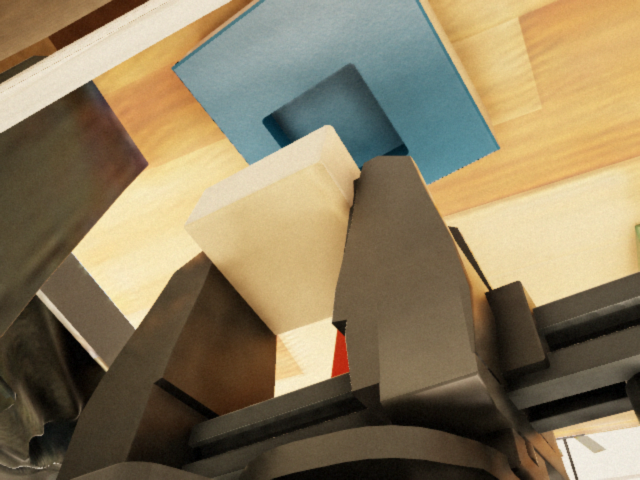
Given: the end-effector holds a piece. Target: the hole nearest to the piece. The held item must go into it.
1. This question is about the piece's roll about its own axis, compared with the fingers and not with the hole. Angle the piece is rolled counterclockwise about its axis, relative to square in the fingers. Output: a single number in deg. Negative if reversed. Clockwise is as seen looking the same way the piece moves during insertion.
-1
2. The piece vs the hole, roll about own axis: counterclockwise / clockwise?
Clockwise
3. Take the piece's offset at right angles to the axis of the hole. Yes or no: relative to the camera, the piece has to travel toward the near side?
No
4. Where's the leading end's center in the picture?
[305, 216]
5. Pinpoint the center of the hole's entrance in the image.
[335, 136]
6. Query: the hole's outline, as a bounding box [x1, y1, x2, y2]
[260, 61, 410, 200]
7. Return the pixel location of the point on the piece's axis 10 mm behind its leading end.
[297, 246]
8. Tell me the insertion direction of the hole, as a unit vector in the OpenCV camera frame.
[0.12, -0.57, 0.81]
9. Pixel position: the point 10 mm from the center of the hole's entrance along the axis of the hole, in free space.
[331, 152]
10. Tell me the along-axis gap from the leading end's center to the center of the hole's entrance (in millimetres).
56.5
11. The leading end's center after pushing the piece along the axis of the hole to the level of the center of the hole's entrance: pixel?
[334, 108]
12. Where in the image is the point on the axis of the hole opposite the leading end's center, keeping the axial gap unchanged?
[307, 251]
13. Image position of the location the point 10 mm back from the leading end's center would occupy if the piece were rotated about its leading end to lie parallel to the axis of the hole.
[297, 246]
